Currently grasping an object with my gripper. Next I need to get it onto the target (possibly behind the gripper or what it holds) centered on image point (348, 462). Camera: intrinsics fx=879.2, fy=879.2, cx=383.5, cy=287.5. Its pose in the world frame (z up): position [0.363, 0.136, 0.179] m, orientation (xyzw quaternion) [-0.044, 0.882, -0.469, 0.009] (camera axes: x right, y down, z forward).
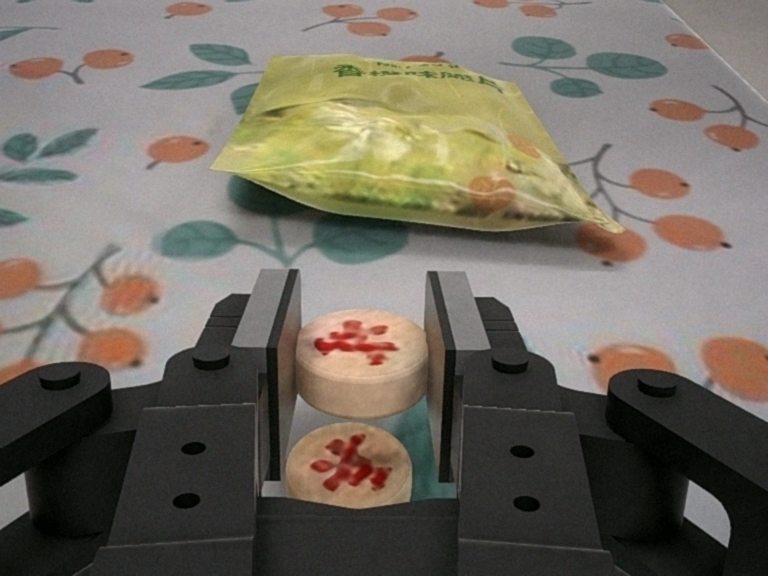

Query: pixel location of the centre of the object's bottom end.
(361,384)
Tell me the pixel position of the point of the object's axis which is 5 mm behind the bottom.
(362,360)
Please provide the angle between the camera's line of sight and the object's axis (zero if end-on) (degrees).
57
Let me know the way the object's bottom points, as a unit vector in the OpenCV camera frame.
[-0.02, 0.89, 0.45]
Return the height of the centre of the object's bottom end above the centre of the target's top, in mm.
20.0
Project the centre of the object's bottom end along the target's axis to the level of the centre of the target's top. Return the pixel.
(360,462)
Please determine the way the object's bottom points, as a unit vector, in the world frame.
[-0.02, 0.13, -0.99]
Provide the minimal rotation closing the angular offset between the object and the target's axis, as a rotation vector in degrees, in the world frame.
[-7, -1, 0]
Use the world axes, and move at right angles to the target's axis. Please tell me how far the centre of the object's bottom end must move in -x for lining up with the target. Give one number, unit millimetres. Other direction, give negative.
-2.3
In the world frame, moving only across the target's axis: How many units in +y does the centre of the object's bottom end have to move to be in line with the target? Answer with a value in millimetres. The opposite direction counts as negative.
0.3
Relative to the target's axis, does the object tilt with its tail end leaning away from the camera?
yes
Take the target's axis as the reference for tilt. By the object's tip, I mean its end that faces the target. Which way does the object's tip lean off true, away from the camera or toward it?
Toward
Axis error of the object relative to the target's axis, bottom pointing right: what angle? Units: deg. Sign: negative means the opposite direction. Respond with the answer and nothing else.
0
